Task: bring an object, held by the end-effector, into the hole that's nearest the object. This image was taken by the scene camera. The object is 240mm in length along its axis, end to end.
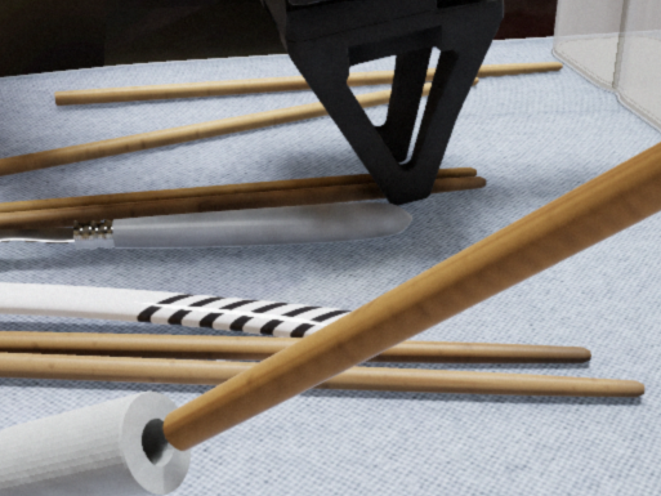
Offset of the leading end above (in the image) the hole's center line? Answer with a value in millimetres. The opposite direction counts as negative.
+0.9
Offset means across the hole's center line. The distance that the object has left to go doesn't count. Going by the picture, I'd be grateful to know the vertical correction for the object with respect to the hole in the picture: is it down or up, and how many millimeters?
Down, 0.9 mm
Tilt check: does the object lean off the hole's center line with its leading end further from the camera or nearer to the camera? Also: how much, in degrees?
Further, 6.2°
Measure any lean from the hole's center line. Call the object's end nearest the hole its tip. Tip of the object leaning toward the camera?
No
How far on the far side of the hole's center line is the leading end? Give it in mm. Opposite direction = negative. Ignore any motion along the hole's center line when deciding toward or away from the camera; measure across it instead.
+0.6
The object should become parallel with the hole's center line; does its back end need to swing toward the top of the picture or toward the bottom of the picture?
Down
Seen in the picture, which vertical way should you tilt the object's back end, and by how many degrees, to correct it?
Down, 10.8°
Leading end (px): (177, 432)
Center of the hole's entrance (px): (158, 442)
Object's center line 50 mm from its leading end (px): (436, 295)
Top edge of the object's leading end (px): (170, 412)
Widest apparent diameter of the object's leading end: 42 px
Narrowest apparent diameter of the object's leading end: 30 px
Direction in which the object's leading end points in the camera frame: [-0.74, 0.44, 0.52]
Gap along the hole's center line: 3.6 mm
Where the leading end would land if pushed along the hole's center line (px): (159, 436)
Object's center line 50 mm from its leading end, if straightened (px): (478, 363)
